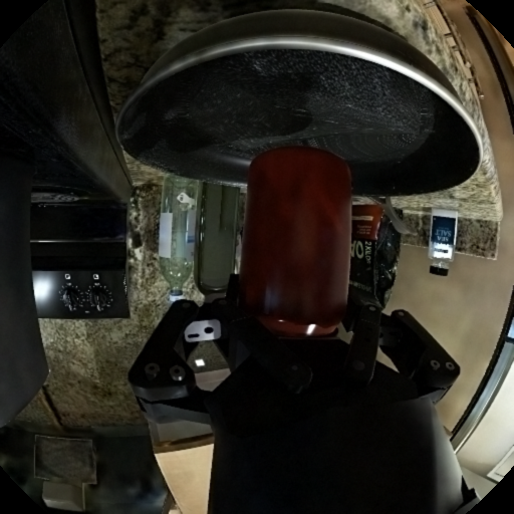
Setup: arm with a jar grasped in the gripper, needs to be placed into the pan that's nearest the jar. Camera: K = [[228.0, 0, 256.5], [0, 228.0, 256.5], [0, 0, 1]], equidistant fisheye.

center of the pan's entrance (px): (298, 167)
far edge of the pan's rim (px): (297, 192)
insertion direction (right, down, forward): [0.07, -0.99, -0.14]
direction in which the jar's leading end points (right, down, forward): [0.08, -1.00, 0.05]
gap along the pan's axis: 7 mm
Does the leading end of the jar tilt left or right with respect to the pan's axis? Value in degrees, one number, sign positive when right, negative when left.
-1.4
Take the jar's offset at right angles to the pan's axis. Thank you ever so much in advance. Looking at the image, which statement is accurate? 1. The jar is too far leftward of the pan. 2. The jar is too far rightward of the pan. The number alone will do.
2
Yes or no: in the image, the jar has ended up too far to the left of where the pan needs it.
No
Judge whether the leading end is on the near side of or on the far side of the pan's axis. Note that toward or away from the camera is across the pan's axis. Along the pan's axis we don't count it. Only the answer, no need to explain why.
near side
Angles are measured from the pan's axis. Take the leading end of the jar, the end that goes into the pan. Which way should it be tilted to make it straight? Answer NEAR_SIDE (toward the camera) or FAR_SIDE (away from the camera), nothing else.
NEAR_SIDE
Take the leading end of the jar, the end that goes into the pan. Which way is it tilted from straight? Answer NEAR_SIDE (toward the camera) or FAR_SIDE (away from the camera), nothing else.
FAR_SIDE
